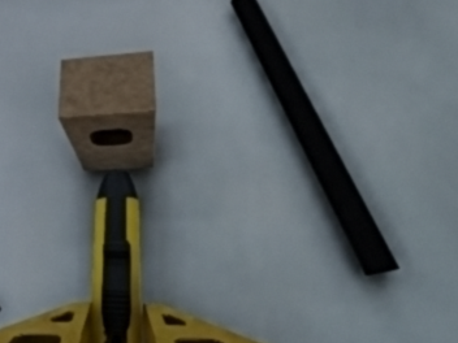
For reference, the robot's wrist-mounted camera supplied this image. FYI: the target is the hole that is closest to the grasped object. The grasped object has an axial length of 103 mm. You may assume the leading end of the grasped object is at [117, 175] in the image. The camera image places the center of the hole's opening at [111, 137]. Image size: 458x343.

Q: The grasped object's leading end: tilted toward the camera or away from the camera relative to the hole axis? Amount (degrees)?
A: away, 3°
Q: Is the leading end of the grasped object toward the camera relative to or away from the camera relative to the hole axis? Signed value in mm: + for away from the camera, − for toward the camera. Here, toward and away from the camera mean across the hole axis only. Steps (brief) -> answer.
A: Leading end at [117, 175], hole at [111, 137]
Gap along the axis ≈ 15.0 mm
Pushed straight in, it lands at [117, 137]
Its miss has a component of 0.4 px toward the camera
Scale that way ≈ 1.37 px/mm
Offset = 0.4 / 1.37 = 0.3 mm
Answer: -0.3
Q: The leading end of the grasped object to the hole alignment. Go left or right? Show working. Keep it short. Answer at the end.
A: Leading end at [117, 175], hole at [111, 137]
Gap along the axis ≈ 15.0 mm
Pushed straight in, it lands at [117, 137]
Its miss has a component of 6.2 px right
Scale that way ≈ 2.73 px/mm
Offset = 6.2 / 2.73 = 2.3 mm
Answer: left
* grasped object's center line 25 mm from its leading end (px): [116, 244]
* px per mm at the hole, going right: 2.7
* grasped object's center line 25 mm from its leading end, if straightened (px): [118, 245]
